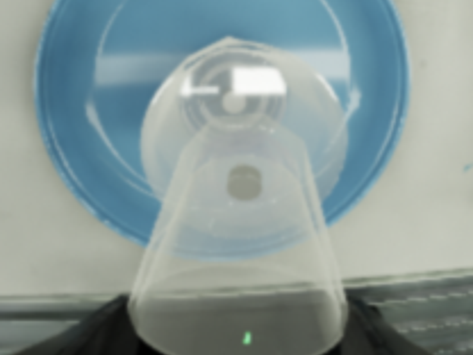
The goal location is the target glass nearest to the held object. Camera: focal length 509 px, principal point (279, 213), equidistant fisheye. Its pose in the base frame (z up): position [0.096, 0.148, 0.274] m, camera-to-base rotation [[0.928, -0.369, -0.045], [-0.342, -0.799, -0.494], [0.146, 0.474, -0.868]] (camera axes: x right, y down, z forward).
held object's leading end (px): (245, 161)
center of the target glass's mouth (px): (245, 148)
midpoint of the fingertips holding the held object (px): (238, 292)
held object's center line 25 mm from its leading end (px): (243, 211)
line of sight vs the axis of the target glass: 21.7°
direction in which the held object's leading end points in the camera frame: [-0.01, -0.75, 0.67]
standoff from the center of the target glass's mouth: 11.2 mm
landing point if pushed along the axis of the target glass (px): (243, 150)
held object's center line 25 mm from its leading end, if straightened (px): (252, 190)
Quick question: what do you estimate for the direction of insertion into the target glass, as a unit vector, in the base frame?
[0.00, 0.00, -1.00]
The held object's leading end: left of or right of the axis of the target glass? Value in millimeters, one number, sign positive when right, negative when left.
-1.0
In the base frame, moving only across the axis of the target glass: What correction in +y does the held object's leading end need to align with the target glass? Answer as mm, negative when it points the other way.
+0.1
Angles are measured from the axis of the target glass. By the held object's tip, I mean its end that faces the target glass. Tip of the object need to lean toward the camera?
No
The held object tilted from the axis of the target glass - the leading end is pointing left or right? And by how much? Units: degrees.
10.8° right
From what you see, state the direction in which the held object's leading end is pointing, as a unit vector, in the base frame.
[0.24, 0.27, -0.93]
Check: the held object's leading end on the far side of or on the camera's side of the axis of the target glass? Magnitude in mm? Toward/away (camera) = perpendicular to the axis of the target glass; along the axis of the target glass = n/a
0.3 mm to the far side
